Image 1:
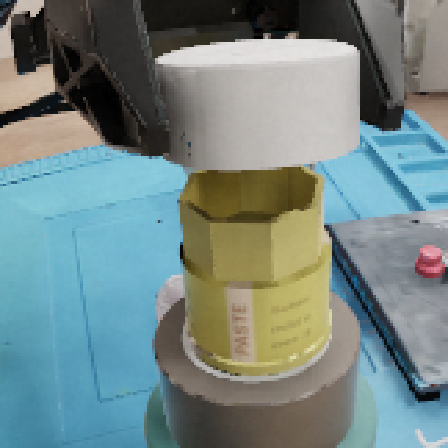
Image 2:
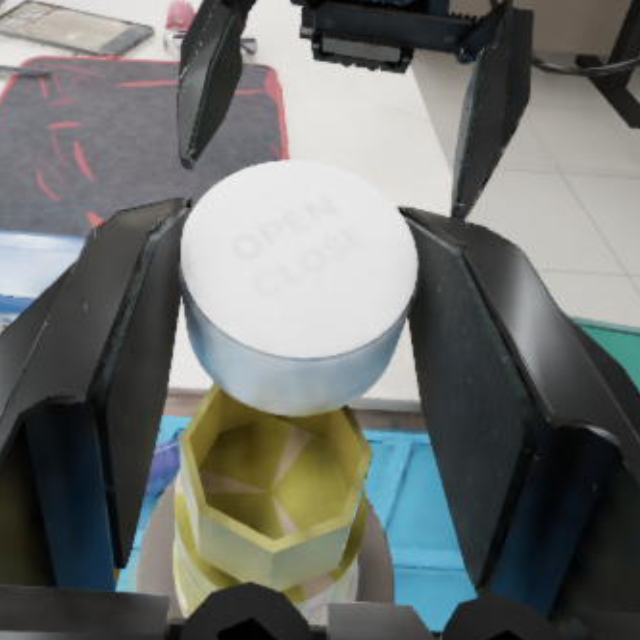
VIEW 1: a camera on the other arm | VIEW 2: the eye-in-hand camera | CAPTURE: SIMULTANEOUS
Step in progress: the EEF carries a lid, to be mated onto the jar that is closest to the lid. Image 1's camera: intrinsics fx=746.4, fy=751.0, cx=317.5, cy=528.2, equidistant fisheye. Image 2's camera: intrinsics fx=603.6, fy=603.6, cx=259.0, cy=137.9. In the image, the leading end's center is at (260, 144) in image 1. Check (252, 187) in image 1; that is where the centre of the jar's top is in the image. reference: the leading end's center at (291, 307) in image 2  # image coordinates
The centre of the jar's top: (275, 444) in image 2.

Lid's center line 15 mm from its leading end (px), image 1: (256, 62)
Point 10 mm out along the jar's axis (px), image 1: (250, 143)
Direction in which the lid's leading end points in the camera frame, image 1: [0.02, 0.73, 0.68]
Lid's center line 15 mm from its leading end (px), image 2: (297, 253)
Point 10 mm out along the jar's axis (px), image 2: (280, 406)
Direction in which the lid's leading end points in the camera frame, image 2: [-0.02, 0.72, 0.70]
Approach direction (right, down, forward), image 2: [-0.05, 0.84, 0.54]
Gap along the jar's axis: 16 mm
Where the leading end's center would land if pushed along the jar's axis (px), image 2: (284, 370)
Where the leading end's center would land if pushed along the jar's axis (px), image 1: (262, 220)
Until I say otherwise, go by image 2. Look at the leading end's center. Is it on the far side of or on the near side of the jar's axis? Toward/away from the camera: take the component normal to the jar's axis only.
Far side
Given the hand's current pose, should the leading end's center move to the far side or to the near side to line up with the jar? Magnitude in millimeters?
Near side, 14 mm
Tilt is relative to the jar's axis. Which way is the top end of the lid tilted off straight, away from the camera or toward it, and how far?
Toward the camera, 12 degrees
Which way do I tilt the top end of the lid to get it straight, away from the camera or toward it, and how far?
Away from the camera, 12 degrees
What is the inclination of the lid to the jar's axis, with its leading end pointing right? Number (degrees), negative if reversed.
0
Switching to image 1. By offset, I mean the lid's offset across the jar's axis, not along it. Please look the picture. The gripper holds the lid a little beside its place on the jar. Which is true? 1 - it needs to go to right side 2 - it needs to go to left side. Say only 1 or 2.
2
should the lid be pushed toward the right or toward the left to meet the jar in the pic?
toward the left
